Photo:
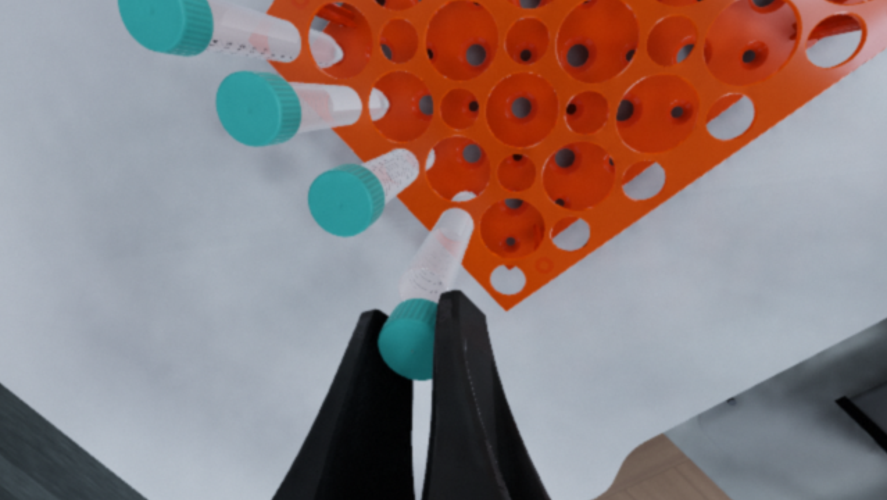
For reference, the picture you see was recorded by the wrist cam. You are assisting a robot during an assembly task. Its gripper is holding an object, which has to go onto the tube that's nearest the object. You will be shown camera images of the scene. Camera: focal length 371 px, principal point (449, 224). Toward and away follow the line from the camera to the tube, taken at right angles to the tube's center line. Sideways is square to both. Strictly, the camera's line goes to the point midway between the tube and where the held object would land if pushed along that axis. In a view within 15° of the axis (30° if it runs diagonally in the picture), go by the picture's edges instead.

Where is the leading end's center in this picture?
(424, 328)
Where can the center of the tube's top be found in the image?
(423, 290)
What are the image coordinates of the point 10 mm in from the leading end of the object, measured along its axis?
(412, 350)
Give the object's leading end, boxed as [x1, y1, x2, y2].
[390, 297, 458, 357]
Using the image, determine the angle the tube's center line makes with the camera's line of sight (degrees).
32
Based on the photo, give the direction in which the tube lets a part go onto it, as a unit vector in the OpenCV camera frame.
[0.18, -0.32, 0.93]
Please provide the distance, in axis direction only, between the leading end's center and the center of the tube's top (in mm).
7.6
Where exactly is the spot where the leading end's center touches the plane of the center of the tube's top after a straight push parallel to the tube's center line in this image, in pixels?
(429, 314)
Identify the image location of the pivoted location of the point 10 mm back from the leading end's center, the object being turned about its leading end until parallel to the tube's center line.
(415, 349)
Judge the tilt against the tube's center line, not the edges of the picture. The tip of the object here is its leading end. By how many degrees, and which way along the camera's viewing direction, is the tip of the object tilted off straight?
5° toward the camera
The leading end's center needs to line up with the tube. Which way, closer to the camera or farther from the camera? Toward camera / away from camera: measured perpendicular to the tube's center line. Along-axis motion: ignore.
Closer
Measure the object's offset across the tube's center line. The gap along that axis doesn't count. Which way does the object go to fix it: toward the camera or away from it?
Toward the camera, 6.9 mm.
